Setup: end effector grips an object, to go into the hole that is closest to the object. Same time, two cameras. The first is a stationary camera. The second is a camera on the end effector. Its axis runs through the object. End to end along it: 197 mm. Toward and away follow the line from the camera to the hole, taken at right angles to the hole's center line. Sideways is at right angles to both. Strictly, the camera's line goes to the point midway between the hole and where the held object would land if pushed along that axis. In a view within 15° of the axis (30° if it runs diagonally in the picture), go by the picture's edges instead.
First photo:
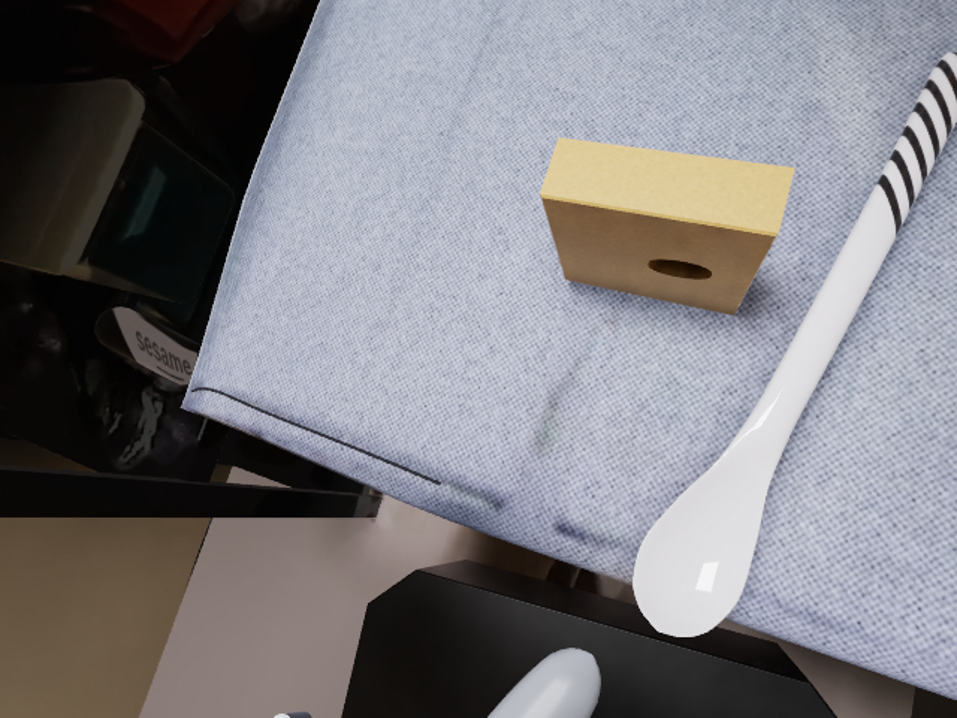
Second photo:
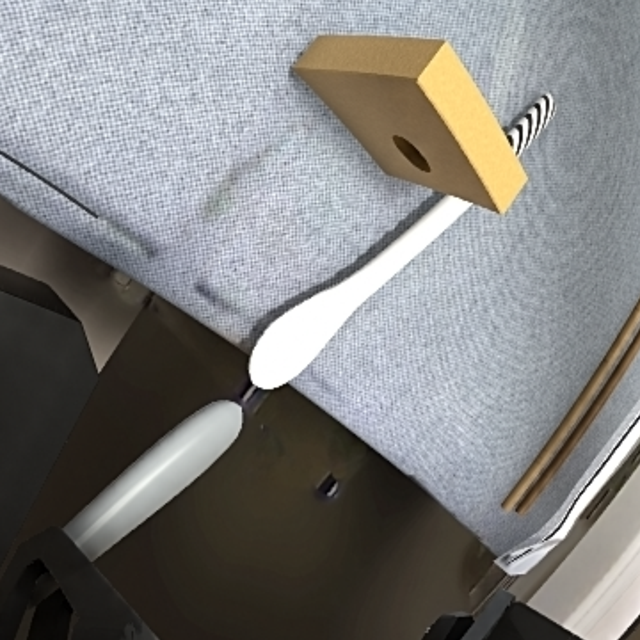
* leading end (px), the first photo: (592, 655)
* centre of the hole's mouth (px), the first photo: (679, 269)
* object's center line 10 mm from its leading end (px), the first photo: (564, 689)
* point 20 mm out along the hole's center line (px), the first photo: (659, 337)
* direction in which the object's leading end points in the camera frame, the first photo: [0.69, -0.70, 0.17]
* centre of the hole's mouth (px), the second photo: (411, 154)
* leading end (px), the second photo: (240, 407)
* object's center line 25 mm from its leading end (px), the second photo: (181, 457)
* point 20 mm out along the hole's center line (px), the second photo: (378, 199)
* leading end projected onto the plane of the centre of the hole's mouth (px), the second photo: (422, 165)
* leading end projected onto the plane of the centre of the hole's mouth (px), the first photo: (697, 270)
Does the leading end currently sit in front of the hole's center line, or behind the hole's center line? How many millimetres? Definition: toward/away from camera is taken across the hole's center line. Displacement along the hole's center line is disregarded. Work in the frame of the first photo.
2 mm in front
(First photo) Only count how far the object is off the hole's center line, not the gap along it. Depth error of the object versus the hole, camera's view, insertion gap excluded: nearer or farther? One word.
nearer
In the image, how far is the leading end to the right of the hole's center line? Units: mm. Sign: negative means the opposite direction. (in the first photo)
5
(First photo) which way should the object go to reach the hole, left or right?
left
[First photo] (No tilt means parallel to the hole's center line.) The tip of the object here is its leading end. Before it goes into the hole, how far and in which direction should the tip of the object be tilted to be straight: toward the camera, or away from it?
10° toward the camera
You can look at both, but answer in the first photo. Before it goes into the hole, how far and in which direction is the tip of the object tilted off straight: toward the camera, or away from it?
10° away from the camera
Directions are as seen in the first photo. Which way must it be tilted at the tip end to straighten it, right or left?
left
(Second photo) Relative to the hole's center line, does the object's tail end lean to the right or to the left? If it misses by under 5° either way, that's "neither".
left
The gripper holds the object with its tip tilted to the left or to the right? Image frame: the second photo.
The tip is tilted to the right.
